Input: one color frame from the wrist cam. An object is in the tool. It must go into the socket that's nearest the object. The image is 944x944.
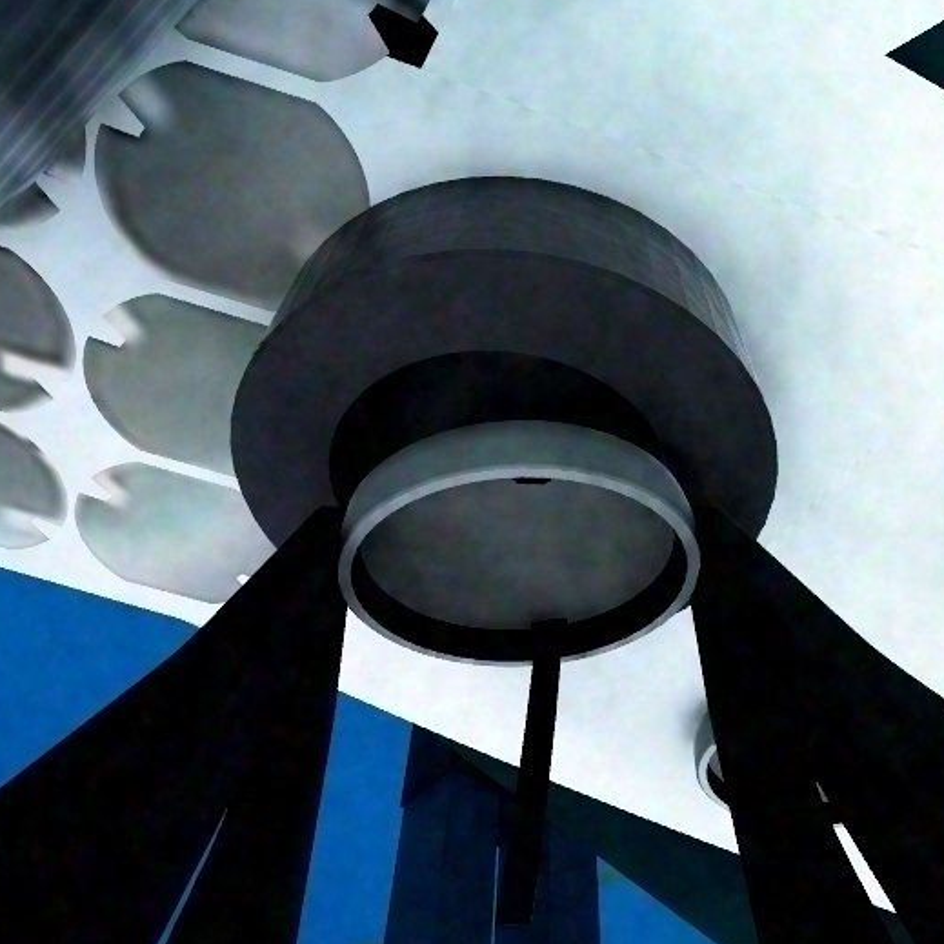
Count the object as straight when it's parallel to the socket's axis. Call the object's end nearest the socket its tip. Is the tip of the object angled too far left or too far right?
Too far left
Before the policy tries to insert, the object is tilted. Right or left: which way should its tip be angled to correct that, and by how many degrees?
Right, 5.7 degrees
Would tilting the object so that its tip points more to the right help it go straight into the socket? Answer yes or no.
yes
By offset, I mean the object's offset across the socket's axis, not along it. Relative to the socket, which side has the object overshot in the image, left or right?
Right
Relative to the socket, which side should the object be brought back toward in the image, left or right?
Left
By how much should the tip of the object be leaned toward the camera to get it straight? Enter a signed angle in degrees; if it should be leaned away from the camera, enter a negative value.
-6.9°
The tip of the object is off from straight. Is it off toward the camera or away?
toward
